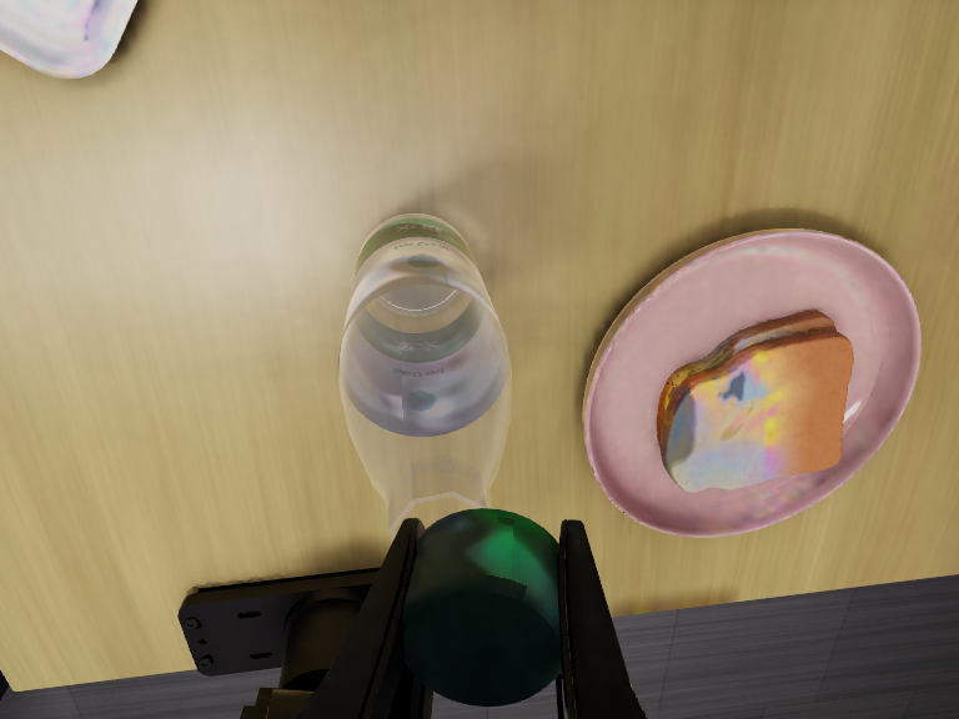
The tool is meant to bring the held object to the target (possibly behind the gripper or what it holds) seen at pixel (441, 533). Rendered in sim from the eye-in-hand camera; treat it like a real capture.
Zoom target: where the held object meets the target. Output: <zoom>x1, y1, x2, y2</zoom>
<zoom>360, 349, 730, 719</zoom>
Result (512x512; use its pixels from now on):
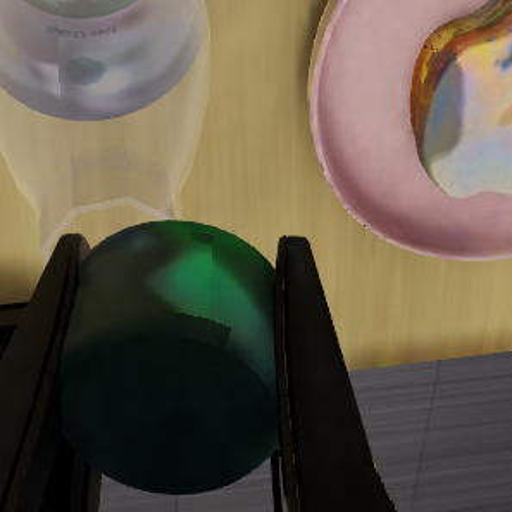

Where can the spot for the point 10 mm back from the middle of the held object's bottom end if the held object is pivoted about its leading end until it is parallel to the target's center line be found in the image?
[187, 367]

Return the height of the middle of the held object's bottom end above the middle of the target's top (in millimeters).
22.0

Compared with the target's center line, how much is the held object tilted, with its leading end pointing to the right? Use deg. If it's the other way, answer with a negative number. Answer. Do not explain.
+11

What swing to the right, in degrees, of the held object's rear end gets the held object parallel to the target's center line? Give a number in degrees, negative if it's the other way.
+11

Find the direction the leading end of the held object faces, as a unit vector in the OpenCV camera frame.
[0.07, -0.39, 0.92]

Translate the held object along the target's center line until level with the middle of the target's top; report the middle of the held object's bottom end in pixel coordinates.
[159, 213]

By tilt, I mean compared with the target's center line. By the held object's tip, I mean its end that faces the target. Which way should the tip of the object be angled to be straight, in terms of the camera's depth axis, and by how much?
Toward the camera, 4°

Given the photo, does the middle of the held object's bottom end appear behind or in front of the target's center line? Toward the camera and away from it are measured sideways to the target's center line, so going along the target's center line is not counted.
In front

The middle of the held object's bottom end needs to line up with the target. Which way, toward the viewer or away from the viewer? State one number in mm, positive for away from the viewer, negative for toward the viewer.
+7.5

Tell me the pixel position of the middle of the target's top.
[112, 255]

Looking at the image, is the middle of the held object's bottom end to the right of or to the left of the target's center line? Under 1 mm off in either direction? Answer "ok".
Right

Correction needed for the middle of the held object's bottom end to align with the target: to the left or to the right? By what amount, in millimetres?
8.8 mm left

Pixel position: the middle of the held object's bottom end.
[177, 311]

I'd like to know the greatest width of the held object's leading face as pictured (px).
222

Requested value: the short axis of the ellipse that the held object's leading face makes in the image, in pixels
172

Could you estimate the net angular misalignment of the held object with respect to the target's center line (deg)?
12
